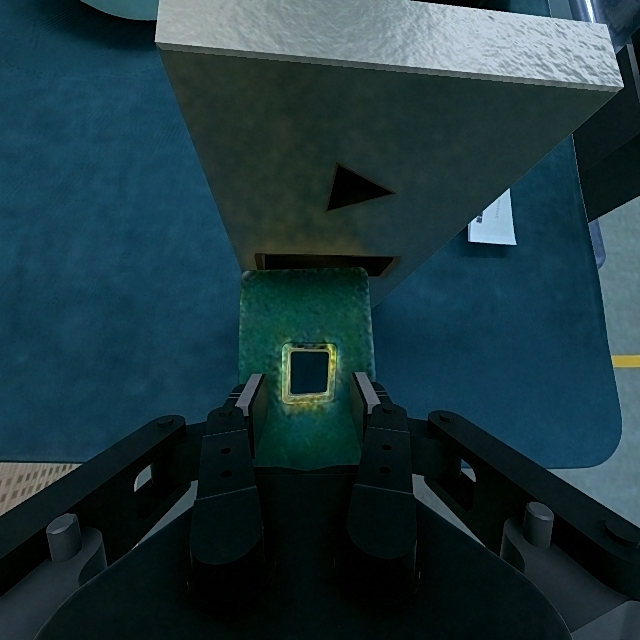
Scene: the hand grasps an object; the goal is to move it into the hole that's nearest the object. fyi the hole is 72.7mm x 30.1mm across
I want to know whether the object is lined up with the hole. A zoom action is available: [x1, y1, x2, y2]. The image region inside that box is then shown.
[140, 190, 520, 570]
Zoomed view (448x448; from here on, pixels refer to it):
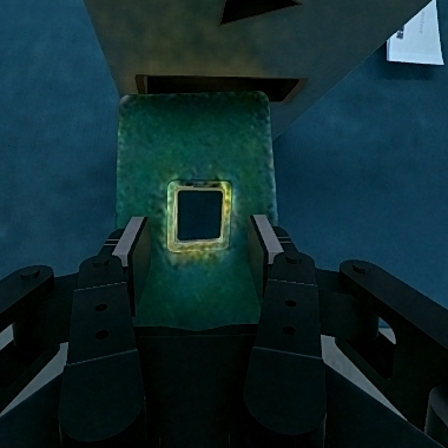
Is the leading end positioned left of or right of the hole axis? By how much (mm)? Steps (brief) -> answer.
Leading end at (195, 100), hole at (219, 90)
Gap along the axis ≈ 4.2 mm
Pushed straight in, it lands at (194, 92)
Its miss has a component of 24.8 px left
Scale that way ≈ 2.01 px/mm
Offset = 24.8 / 2.01 = 12.3 mm
Answer: left, 12.3 mm
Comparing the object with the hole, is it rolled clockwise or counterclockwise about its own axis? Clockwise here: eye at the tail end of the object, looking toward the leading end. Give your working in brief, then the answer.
Across its leading end, its midline runs from (128, 101) to (261, 98)
Matched to the hole, that would run from (127, 99) to (260, 100)
So it's rolled about 5° counterclockwise
Answer: counterclockwise
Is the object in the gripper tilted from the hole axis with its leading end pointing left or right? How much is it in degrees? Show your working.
Leading end at (195, 100)
50 mm back along its center line: (197, 201)
If it were straight, that would be at (196, 201)
The difference has a component of 0.5 px right
At about 2.12 px/mm, that's 0.5 / 2.12 = 0.2 mm
Its tail end leans asin(0.2 / 50) = 0° that way
Answer: 0°
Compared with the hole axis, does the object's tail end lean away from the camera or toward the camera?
away
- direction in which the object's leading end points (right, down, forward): [-0.03, -0.99, 0.16]
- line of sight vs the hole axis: 68°
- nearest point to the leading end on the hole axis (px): (219, 98)
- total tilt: 3°
